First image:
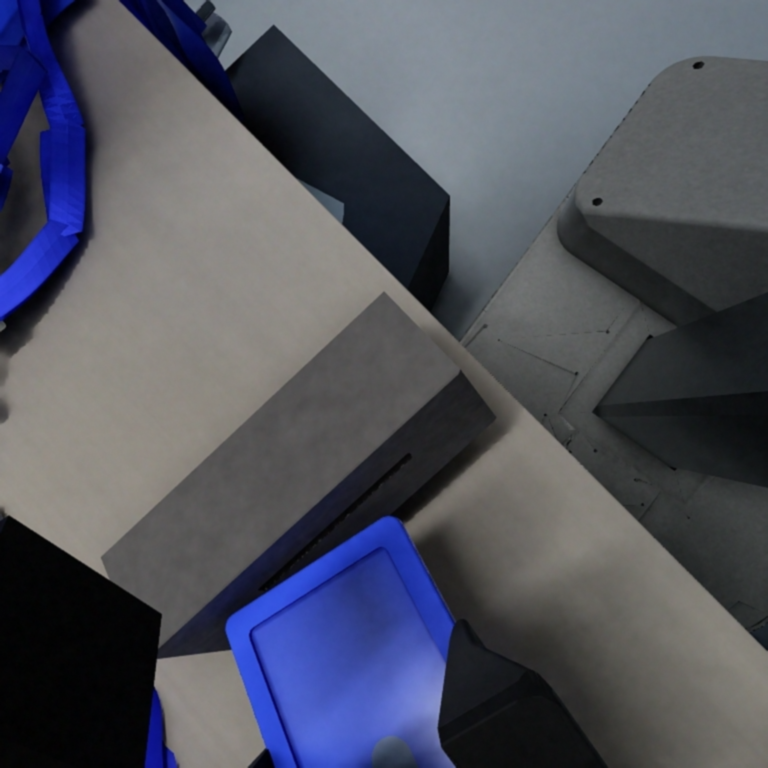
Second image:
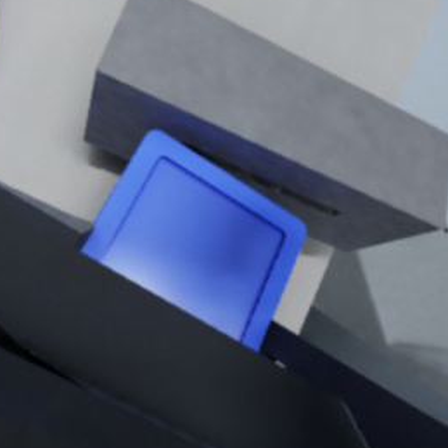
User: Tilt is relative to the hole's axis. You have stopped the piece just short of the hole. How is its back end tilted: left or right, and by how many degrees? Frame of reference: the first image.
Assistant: Left, 8°

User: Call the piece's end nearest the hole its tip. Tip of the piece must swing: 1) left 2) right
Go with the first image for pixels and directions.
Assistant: 1

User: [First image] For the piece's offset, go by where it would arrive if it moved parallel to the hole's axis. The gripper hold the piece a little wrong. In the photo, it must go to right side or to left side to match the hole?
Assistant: Right side

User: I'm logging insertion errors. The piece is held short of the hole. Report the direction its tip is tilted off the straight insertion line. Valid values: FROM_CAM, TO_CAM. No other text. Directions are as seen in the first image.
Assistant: TO_CAM

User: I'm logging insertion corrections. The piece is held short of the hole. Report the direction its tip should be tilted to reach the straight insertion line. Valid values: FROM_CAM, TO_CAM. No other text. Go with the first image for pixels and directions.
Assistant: FROM_CAM
